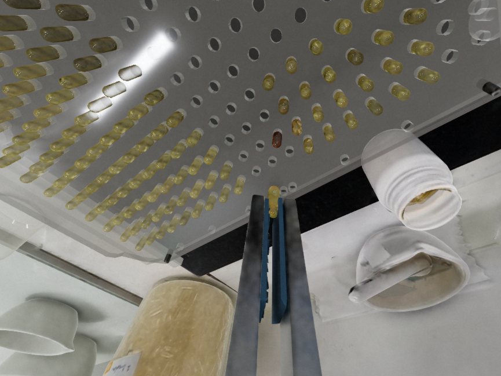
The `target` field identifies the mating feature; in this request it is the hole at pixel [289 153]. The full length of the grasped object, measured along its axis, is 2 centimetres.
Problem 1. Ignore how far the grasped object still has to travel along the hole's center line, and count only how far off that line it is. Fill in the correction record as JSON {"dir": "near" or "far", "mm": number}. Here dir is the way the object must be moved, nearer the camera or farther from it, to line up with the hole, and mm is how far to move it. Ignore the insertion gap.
{"dir": "far", "mm": 5}
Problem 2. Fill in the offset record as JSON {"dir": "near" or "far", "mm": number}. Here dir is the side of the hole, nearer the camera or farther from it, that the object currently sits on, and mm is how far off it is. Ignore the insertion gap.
{"dir": "near", "mm": 5}
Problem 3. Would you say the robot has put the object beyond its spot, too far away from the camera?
No
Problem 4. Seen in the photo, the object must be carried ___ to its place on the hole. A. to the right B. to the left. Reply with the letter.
A
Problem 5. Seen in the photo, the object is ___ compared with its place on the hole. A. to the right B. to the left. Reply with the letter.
B
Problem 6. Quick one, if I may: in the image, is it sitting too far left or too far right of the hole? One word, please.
left
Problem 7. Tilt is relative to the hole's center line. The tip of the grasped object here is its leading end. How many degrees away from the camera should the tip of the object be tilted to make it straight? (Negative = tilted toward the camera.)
12.2°
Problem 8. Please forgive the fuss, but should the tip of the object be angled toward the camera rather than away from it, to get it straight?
No
